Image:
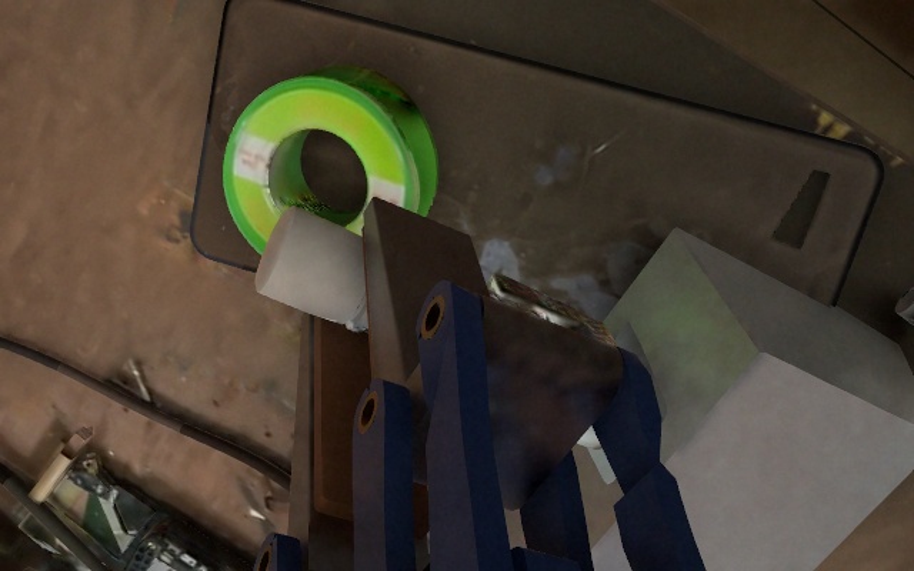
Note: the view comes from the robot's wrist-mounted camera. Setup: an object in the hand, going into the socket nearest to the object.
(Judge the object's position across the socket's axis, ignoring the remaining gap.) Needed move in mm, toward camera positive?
4 mm

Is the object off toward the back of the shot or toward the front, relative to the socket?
Toward the back

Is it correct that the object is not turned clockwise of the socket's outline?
Yes

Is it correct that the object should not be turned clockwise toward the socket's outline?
No

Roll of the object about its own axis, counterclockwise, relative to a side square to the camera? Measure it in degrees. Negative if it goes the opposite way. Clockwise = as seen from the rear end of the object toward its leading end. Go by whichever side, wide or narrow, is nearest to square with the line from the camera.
-20

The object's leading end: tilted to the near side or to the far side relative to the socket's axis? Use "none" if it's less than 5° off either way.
none

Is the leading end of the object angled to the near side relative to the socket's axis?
yes

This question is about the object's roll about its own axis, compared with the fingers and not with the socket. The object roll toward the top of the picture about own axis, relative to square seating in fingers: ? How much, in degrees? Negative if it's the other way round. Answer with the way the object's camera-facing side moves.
13

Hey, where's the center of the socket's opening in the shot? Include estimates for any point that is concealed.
[616, 404]

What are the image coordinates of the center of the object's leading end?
[606, 388]

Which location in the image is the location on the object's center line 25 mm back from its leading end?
[504, 346]

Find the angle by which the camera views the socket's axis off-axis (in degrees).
57

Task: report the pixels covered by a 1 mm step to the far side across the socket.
2.7

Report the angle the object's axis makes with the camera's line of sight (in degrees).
61

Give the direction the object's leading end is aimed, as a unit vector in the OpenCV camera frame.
[0.87, 0.38, 0.32]

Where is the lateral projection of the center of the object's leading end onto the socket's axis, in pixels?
[612, 402]

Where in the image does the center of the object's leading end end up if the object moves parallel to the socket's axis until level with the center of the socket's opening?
[610, 390]
